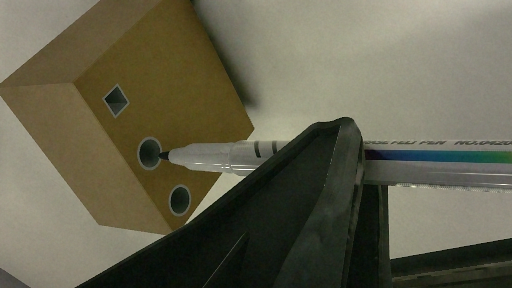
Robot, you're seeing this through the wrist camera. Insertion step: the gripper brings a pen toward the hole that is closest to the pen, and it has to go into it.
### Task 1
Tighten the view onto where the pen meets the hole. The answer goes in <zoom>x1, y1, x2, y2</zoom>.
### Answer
<zoom>110, 110, 230, 230</zoom>
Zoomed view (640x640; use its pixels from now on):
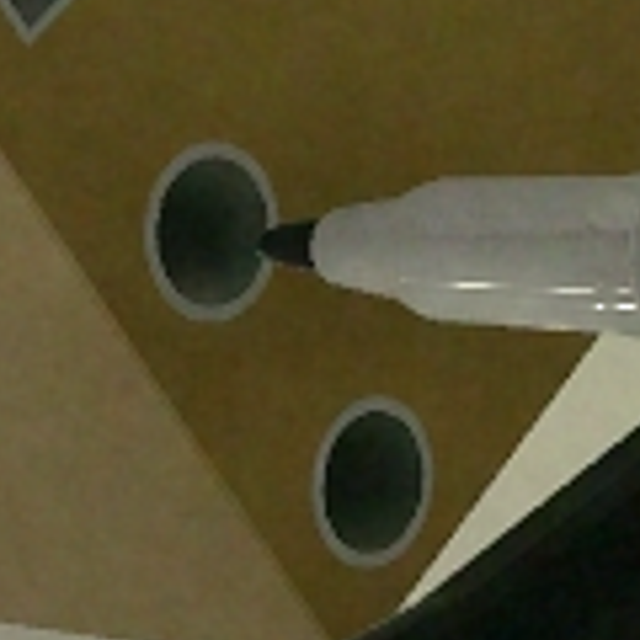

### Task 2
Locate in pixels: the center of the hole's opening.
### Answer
[213, 231]

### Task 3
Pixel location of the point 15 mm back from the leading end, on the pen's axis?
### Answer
[429, 248]

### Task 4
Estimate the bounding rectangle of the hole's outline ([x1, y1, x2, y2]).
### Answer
[156, 156, 268, 307]

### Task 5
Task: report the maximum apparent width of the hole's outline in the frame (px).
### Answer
151

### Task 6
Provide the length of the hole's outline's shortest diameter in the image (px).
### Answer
112

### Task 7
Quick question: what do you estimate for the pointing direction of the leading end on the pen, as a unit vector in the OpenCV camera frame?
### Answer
[-0.74, -0.01, 0.67]

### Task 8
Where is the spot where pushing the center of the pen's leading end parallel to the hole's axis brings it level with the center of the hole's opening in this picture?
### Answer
[216, 241]

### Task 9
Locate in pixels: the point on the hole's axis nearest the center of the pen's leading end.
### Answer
[261, 233]

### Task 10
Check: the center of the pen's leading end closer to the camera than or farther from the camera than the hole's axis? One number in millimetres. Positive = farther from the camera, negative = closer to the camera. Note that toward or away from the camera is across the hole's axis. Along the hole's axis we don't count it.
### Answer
0

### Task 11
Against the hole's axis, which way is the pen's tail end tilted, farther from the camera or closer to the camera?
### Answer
closer

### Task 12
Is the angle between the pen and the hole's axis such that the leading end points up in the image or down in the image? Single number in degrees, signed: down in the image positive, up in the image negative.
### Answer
0

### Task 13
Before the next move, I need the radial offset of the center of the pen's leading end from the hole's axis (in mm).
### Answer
1
